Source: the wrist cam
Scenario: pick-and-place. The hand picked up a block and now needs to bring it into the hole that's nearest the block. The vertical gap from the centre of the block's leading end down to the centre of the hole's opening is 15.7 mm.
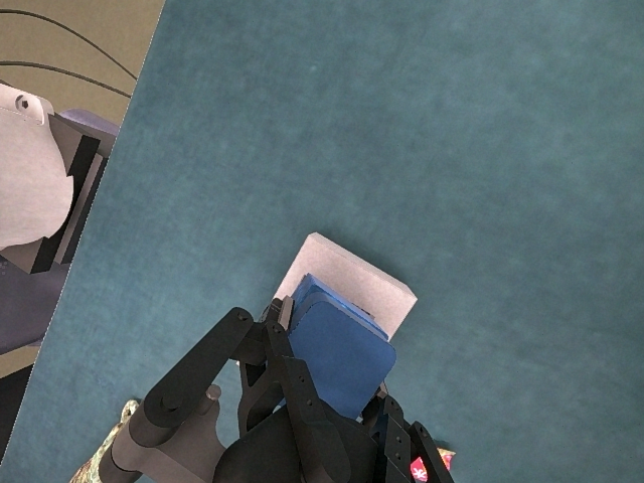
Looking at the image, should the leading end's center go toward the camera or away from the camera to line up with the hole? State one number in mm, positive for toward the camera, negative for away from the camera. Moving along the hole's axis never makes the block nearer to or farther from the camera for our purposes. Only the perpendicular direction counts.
-7.8
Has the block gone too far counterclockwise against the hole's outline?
No
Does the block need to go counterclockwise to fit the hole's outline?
Yes
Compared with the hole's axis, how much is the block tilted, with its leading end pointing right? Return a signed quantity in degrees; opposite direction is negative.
-15
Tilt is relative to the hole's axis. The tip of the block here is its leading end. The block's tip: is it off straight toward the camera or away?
Away, by 7°.
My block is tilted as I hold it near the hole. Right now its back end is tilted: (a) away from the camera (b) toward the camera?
b
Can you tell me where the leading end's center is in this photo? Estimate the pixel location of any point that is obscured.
(316, 327)
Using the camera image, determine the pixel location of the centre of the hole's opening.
(319, 328)
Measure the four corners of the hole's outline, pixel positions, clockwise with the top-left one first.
(304, 273), (375, 317), (333, 381), (266, 339)
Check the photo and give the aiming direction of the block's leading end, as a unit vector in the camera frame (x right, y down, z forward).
[-0.15, -0.06, 0.99]
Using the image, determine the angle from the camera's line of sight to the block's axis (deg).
24
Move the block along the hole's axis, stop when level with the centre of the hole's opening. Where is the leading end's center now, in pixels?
(319, 319)
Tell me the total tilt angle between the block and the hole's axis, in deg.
16
